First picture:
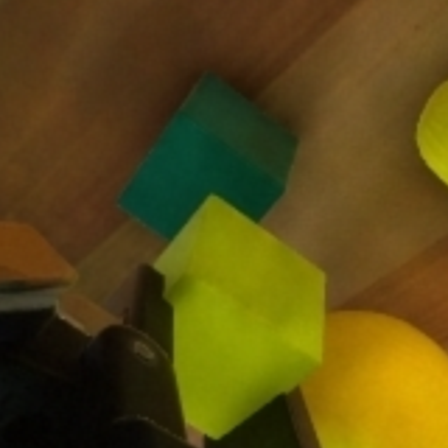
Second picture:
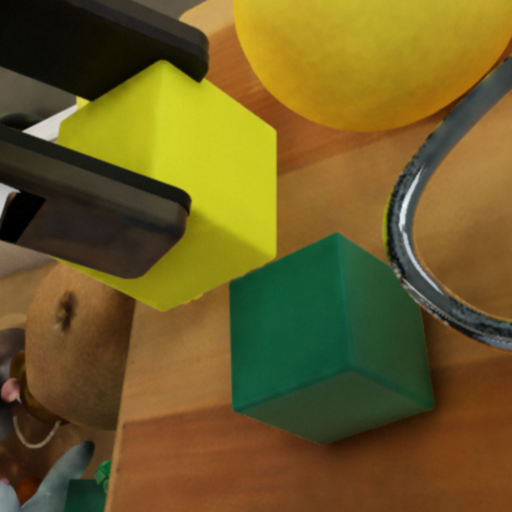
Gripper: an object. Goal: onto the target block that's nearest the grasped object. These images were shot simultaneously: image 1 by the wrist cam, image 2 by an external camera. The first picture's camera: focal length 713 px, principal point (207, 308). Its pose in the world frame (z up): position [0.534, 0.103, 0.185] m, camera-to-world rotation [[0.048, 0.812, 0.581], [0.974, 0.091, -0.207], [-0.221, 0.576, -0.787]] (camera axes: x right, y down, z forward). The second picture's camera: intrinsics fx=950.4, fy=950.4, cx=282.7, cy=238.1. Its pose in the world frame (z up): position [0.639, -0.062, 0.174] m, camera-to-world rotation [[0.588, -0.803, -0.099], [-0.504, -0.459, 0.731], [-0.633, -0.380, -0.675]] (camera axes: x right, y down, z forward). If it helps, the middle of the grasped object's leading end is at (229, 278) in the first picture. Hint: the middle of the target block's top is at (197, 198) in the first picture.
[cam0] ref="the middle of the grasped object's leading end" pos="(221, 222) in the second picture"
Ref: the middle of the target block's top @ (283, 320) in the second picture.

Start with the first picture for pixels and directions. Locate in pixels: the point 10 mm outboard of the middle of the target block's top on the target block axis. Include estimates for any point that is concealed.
(186, 219)
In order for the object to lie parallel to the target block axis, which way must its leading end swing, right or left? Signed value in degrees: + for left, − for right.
-4
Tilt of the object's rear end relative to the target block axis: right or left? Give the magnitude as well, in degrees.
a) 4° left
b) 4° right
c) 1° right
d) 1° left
b
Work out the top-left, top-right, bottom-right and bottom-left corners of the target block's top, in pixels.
(177, 110), (287, 191), (214, 275), (112, 205)
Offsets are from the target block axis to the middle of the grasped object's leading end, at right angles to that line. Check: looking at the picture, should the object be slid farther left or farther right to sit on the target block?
Farther left
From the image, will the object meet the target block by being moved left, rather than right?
Yes
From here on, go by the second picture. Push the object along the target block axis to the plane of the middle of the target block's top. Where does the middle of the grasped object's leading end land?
(282, 257)
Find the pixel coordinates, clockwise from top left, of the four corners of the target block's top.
(225, 280), (337, 228), (352, 367), (229, 413)
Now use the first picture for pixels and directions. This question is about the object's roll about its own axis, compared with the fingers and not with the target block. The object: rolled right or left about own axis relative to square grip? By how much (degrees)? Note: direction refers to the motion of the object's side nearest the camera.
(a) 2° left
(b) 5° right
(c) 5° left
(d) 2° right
c
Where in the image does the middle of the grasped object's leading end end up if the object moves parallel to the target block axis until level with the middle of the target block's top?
(244, 235)
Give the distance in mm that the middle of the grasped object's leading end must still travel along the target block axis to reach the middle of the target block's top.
18.2 mm
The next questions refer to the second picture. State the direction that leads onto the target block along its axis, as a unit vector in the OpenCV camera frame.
[0.63, 0.38, 0.67]
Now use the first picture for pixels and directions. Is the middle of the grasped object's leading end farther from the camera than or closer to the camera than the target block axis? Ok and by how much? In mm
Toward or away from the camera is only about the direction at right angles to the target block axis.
4.0 mm farther
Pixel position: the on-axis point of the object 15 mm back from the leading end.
(219, 321)
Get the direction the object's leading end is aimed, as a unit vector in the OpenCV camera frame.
[0.15, -0.58, 0.80]
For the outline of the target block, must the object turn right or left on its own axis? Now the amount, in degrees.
1° left
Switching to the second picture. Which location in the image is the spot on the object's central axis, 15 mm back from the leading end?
(162, 186)
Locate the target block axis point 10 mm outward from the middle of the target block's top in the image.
(249, 303)
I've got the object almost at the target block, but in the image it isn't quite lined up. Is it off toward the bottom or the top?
top
